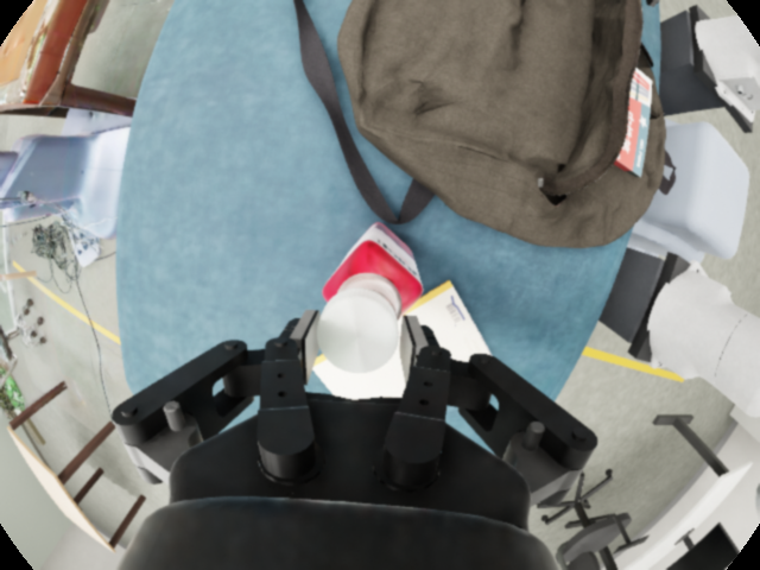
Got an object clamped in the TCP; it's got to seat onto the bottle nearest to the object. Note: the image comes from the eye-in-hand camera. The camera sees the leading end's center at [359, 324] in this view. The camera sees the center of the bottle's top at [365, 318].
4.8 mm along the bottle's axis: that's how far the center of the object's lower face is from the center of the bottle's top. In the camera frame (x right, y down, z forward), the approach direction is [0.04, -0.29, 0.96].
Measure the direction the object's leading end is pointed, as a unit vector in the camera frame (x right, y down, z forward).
[-0.03, -0.20, 0.98]

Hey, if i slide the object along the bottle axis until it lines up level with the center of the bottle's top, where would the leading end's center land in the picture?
[360, 321]

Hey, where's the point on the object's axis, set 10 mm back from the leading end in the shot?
[358, 331]

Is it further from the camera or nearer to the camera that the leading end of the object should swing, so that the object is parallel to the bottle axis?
nearer

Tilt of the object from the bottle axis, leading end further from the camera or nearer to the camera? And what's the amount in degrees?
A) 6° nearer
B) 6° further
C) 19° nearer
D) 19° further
B

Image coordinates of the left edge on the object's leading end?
[321, 316]

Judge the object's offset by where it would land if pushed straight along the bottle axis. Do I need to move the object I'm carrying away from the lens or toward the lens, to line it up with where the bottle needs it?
I need to move it toward the lens.

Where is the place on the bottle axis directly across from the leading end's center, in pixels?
[364, 322]

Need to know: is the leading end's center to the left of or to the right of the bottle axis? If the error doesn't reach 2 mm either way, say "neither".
left

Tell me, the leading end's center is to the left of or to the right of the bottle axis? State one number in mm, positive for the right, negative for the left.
-2.6
